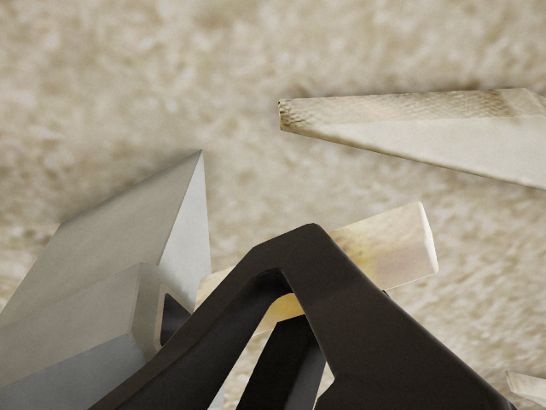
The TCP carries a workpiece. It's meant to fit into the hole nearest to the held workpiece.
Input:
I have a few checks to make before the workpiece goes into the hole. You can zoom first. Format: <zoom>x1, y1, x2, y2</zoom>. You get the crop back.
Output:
<zoom>50, 110, 350, 410</zoom>
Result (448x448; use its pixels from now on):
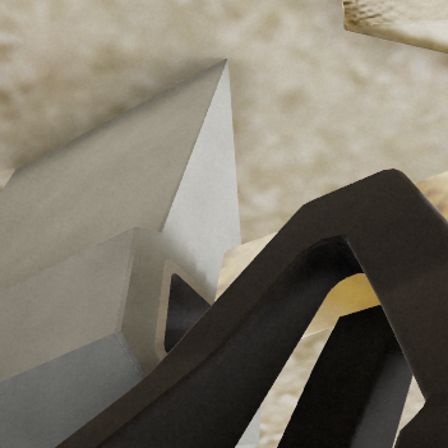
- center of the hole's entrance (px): (200, 336)
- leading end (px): (237, 302)
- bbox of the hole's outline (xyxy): [161, 269, 233, 404]
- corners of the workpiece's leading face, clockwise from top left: (219, 250), (266, 297), (256, 355), (206, 308)
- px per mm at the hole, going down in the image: 7.7
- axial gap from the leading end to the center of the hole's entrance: 5.2 mm
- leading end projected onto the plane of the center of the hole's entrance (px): (206, 316)

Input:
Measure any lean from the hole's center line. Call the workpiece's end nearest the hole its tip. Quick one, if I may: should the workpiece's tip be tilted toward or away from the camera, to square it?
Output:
Toward

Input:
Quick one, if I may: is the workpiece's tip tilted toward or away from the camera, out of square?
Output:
Away

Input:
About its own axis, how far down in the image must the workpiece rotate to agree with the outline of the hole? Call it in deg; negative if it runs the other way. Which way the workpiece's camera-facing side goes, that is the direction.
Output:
2.2

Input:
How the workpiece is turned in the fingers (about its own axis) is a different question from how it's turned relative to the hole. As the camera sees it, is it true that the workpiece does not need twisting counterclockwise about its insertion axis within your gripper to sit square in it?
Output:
Yes

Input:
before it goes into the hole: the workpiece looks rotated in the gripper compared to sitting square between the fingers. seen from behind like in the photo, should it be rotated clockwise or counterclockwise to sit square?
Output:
clockwise

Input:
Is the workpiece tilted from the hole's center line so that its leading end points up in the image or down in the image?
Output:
up

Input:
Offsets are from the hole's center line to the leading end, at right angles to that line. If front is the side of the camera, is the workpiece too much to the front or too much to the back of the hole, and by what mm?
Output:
Too much to the back, 3.4 mm.
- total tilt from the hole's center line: 5.9°
